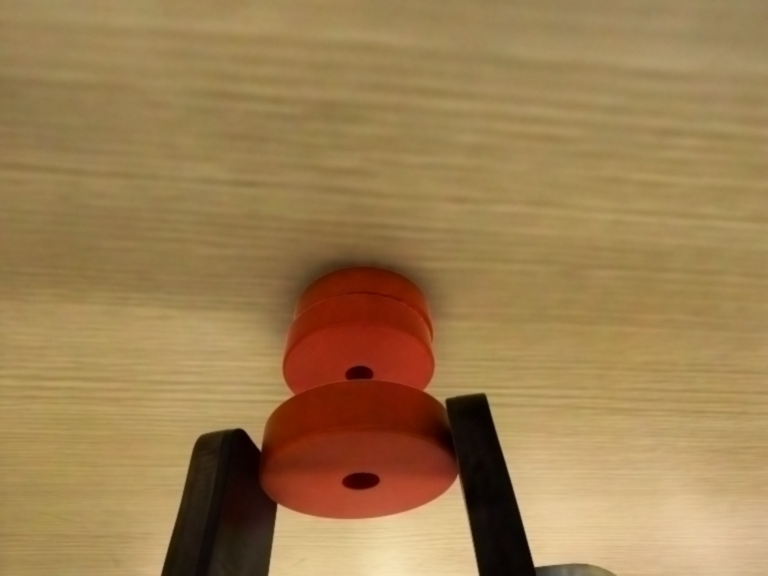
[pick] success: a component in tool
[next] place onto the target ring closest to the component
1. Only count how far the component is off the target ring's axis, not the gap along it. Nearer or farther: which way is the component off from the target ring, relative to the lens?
Nearer

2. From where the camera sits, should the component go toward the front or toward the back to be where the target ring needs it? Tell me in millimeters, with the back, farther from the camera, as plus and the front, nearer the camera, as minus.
+9 mm

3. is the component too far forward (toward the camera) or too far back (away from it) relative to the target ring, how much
too far forward, 9 mm
